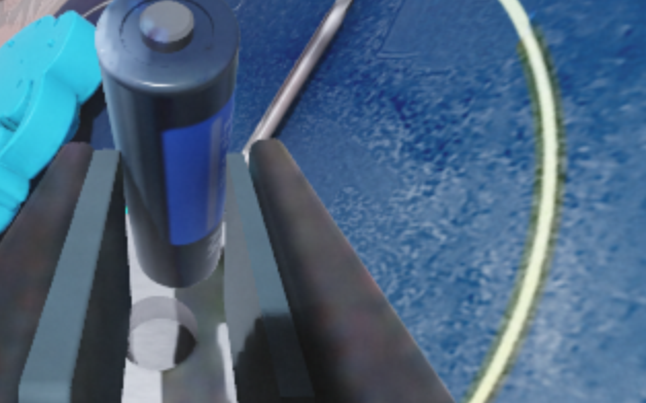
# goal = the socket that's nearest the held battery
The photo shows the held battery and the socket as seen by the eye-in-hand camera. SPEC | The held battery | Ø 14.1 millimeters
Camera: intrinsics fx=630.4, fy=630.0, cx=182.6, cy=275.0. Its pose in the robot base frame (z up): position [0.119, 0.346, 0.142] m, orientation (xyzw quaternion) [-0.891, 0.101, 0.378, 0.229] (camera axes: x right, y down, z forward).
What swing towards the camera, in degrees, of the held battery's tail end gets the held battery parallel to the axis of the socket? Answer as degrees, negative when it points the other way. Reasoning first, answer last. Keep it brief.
If it were straight, the held battery would be seen about 31° from end-on
It's seen about 26° from end-on
Its tail end leans 31 - 26 = 5° nearer to the camera, so its leading end points further from the camera
Final answer: -5

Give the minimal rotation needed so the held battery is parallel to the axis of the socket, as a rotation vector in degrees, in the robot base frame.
[-4, 0, 4]

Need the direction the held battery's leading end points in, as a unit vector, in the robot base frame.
[-0.70, 0.10, -0.70]

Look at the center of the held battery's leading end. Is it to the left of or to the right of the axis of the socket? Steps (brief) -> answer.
Leading end at (178, 251), socket at (157, 332)
Gap along the axis ≈ 33.0 mm
Pushed straight in, it lands at (183, 331)
Its miss has a component of 25.4 px to the right
Scale that way ≈ 4.7 px/mm
Offset = 25.4 / 4.7 = 5.4 mm
Final answer: right
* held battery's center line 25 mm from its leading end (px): (173, 168)
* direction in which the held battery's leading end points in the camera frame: [0.02, 0.40, 0.92]
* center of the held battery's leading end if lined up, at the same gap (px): (145, 252)
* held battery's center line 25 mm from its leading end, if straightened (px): (172, 153)
